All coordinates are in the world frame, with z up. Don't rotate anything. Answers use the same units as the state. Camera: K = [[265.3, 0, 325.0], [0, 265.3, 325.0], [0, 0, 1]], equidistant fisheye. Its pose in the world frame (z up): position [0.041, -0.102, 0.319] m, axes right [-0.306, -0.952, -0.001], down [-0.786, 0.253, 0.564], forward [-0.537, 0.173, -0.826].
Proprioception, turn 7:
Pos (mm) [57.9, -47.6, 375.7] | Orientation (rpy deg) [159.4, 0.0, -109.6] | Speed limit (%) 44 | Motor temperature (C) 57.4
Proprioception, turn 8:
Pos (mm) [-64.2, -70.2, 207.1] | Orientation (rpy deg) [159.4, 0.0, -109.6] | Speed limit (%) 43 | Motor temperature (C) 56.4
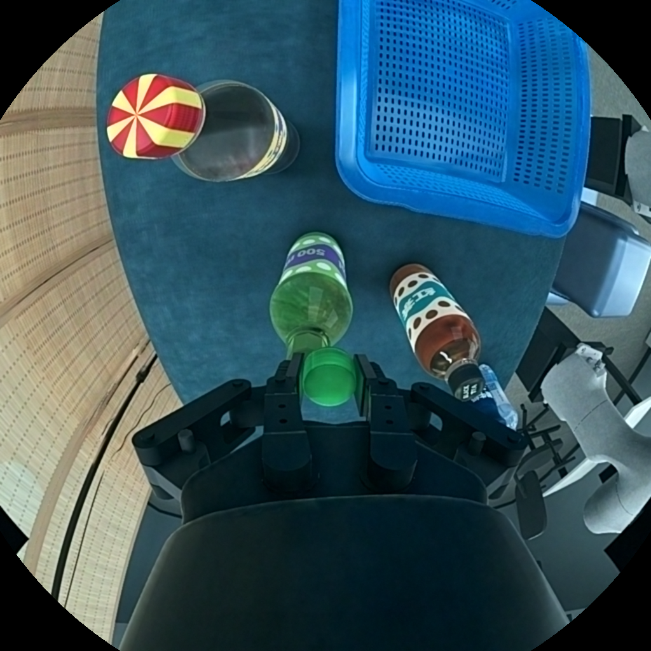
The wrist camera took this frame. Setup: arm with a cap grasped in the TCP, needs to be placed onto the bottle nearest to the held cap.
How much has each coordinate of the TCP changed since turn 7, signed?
[-122.1, -22.6, -168.6]
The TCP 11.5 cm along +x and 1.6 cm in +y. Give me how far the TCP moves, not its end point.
[115.0, 16.0, 0.0]
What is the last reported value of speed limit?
43%
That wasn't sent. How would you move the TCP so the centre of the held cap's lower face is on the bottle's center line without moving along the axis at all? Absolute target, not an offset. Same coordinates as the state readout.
[-59.8, -56.9, 207.1]
